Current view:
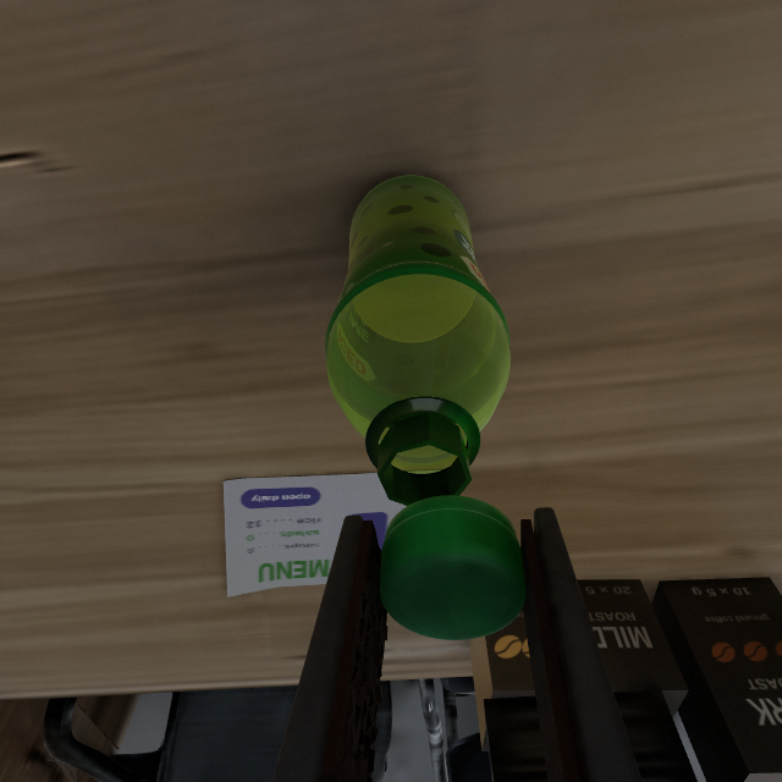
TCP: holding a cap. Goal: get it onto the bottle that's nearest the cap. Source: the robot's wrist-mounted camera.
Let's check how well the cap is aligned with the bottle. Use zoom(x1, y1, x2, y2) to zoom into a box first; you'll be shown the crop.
zoom(280, 390, 550, 660)
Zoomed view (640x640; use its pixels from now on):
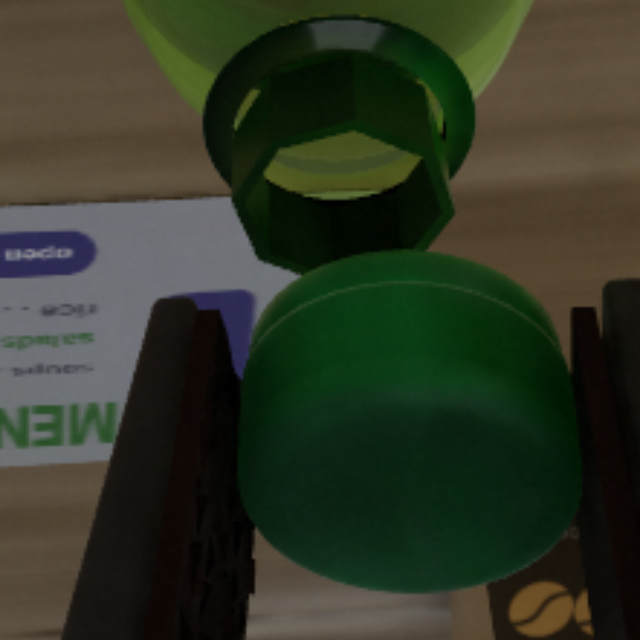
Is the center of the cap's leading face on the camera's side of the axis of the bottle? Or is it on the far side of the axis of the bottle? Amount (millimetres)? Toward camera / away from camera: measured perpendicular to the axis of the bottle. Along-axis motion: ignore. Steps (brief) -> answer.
Leading end at (403, 360), bottle at (343, 207)
Gap along the axis ≈ 23.1 mm
Pushed straight on, it lands at (386, 192)
Its miss has a component of 12.1 px towards the camera
Scale that way ≈ 6.74 px/mm
Offset = 12.1 / 6.74 = 1.8 mm
Answer: 1.8 mm to the camera's side
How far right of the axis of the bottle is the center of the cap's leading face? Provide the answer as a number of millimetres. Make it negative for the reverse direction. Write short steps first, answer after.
Leading end at (403, 360), bottle at (343, 207)
Gap along the axis ≈ 23.1 mm
Pushed straight on, it lands at (386, 192)
Its miss has a component of 44.0 px right
Scale that way ≈ 9.16 px/mm
Offset = 44.0 / 9.16 = 4.8 mm
Answer: 4.8
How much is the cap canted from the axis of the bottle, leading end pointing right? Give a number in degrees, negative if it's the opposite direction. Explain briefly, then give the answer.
Leading end at (403, 360)
10 mm back along its center line: (407, 451)
If it were straight, that would be at (413, 451)
The difference has a component of 6.1 px left
At about 11.45 px/mm, that's 6.1 / 11.45 = 0.5 mm
Its rear end leans asin(0.5 / 10) = 3° that way, so its leading end points right
Answer: 3
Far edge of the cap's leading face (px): (410, 458)
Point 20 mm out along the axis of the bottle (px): (352, 350)
